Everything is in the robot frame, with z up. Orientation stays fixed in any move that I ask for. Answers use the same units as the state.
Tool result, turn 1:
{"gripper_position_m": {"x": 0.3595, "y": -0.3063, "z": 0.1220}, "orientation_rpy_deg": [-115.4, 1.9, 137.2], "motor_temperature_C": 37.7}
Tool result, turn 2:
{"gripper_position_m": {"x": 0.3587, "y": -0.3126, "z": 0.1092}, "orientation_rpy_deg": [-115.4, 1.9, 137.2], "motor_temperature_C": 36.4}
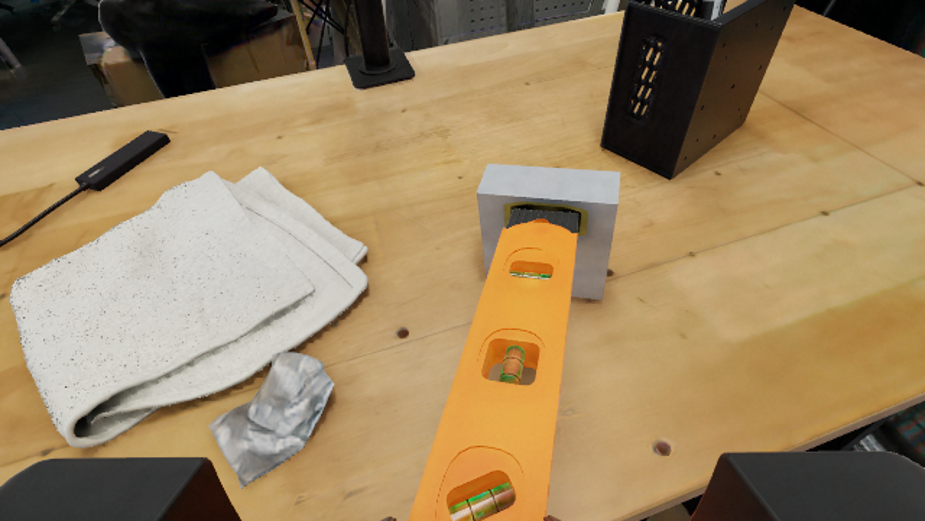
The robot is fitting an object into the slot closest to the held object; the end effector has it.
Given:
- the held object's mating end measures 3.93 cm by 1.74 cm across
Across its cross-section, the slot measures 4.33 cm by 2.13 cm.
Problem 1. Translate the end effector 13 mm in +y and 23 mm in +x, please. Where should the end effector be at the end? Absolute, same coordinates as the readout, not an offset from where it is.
{"x": 0.3817, "y": -0.2996, "z": 0.1092}
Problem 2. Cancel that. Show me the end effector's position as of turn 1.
{"x": 0.3595, "y": -0.3063, "z": 0.1220}
